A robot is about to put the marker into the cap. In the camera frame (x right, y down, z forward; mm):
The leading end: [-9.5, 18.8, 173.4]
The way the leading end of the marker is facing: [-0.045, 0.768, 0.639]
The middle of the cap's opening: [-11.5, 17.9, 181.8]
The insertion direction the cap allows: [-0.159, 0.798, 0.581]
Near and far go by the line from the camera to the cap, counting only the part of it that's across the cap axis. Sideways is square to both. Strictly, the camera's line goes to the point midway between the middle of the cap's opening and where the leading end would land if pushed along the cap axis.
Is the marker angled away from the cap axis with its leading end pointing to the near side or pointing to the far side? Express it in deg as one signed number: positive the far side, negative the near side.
4

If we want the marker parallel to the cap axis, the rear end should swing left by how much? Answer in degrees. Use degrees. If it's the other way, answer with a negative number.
-6

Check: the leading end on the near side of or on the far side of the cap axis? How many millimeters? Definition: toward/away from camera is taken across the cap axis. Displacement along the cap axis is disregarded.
7.2 mm to the near side

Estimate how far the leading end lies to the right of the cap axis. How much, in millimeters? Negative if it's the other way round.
1.8
